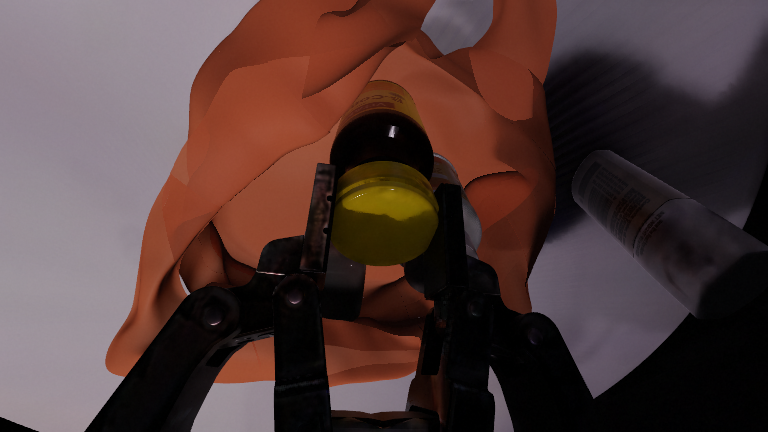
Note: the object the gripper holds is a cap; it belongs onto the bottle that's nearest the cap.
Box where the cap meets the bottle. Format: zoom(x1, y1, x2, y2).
zoom(310, 100, 480, 270)
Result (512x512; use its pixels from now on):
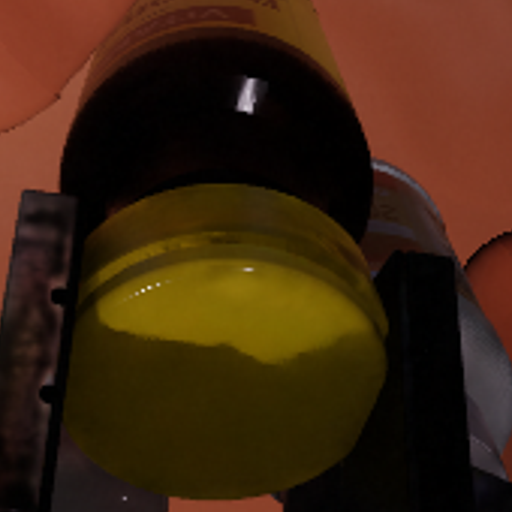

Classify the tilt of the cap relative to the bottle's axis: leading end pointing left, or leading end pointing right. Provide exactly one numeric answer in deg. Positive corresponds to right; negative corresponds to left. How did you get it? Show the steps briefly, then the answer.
Leading end at (217, 318)
10 mm back along its center line: (220, 373)
If it were straight, that would be at (218, 363)
The difference has a component of 2.1 px right
At about 8.47 px/mm, that's 2.1 / 8.47 = 0.2 mm
Its back end leans asin(0.2 / 10) = 1° that way, so its leading end points left
So: -1

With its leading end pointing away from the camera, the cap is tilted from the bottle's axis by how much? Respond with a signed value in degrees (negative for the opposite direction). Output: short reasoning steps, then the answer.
Leading end at (217, 318)
10 mm back along its center line: (220, 373)
If it were straight, that would be at (218, 363)
The difference has a component of 10.9 px farther from the camera
At about 6.98 px/mm, that's 10.9 / 6.98 = 1.6 mm
Its back end leans asin(1.6 / 10) = 9° that way, so its leading end points closer to the camera
So: -9

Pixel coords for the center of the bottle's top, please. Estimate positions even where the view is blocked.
(219, 278)

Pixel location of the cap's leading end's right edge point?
(374, 311)

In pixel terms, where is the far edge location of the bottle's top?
(221, 375)

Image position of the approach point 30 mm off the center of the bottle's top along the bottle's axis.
(223, 412)

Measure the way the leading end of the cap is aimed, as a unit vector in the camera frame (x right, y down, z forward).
[-0.05, -0.67, 0.74]

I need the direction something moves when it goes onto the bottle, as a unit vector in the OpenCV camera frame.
[-0.02, -0.55, 0.84]

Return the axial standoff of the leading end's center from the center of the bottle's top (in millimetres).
9.9 mm

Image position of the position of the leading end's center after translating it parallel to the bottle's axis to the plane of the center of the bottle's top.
(216, 280)

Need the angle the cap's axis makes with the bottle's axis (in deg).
9°
